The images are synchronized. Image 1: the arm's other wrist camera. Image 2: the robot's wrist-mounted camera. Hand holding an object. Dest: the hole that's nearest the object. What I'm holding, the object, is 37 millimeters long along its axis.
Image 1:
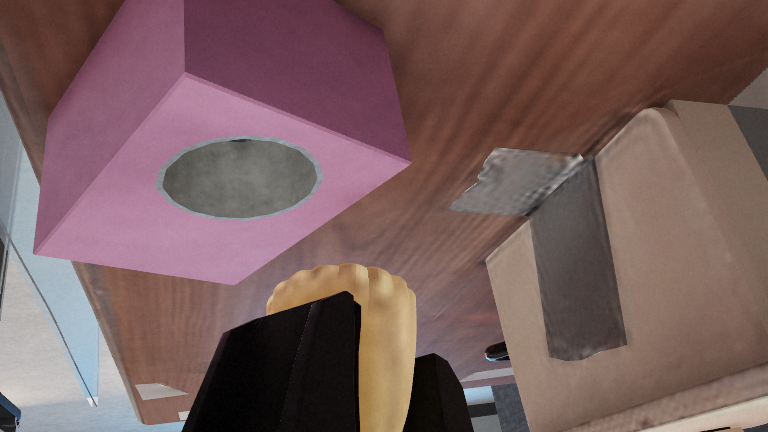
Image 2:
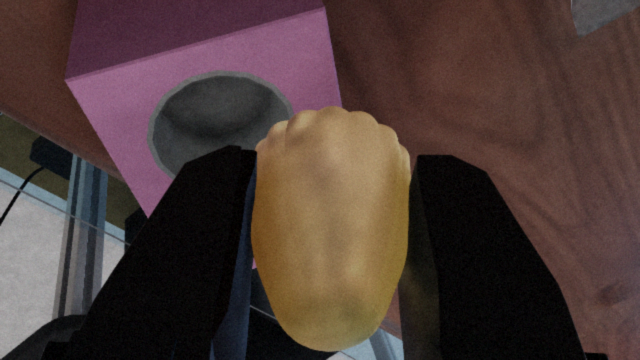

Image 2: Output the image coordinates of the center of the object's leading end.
(328, 172)

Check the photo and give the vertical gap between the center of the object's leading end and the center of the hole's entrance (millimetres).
27.4

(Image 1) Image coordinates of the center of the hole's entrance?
(242, 182)

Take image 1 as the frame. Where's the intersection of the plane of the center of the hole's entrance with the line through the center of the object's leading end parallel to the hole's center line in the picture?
(327, 193)

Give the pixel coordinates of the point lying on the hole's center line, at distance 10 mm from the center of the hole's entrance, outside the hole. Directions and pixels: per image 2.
(228, 163)

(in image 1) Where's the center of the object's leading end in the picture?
(342, 303)

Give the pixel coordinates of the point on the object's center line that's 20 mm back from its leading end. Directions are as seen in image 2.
(328, 247)

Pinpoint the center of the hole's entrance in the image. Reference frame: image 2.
(223, 135)

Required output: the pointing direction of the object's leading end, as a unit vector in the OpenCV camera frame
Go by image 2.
[0.01, -0.63, 0.77]

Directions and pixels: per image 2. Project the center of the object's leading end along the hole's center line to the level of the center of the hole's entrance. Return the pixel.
(298, 95)

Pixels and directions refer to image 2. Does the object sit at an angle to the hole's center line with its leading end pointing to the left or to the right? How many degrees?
14° right

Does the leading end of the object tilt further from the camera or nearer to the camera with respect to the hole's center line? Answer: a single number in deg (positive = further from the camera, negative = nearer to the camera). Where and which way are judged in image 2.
+6

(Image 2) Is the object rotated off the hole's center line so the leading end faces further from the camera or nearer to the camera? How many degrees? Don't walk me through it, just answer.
6° further

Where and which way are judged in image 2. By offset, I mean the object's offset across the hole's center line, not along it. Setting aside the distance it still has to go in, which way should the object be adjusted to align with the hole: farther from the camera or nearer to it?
Farther

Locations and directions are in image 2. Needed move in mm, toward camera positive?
-5.6 mm

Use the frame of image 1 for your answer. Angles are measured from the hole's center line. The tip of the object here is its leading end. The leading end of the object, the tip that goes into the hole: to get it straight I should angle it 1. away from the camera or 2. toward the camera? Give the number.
2

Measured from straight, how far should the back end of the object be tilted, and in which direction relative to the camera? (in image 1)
14°, away from the camera

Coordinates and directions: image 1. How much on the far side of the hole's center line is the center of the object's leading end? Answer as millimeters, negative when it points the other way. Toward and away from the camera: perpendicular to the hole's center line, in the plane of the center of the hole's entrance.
+8.0

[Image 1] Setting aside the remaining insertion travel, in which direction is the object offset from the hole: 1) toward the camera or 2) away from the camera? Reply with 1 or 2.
2
